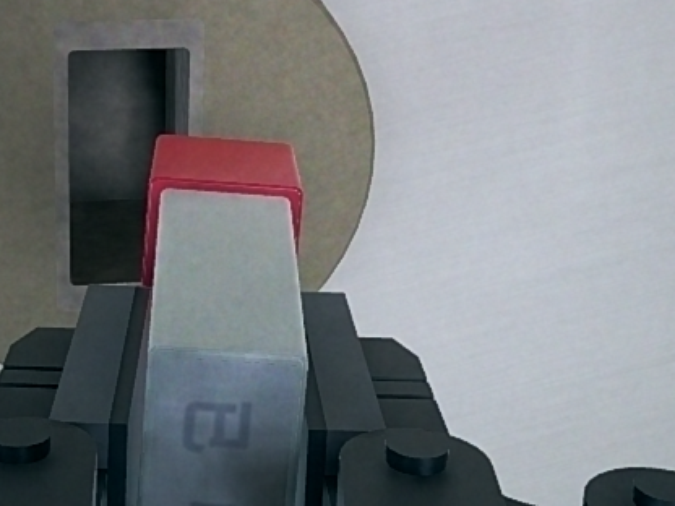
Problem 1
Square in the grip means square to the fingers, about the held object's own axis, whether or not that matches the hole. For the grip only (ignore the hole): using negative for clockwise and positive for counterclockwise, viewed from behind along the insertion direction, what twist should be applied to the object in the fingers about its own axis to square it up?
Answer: 2°
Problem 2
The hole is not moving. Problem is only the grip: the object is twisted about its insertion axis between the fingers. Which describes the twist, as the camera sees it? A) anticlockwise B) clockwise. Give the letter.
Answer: B
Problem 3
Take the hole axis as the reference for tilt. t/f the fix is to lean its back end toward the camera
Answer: false
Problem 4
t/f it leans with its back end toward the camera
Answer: true
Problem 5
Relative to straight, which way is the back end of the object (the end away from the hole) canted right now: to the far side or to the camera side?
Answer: Camera side
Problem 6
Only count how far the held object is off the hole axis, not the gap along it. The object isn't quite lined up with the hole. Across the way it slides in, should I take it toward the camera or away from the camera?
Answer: toward
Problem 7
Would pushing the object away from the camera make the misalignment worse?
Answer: Yes
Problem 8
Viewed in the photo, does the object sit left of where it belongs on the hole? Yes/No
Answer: No
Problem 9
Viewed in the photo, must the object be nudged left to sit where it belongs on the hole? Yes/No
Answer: Yes
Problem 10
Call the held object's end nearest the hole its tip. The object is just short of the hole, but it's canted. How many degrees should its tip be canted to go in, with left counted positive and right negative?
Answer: +6°
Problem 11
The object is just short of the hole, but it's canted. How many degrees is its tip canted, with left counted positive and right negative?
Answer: -6°
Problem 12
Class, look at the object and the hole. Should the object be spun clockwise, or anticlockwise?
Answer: anticlockwise
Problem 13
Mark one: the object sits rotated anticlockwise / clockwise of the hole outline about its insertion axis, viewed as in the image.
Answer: clockwise
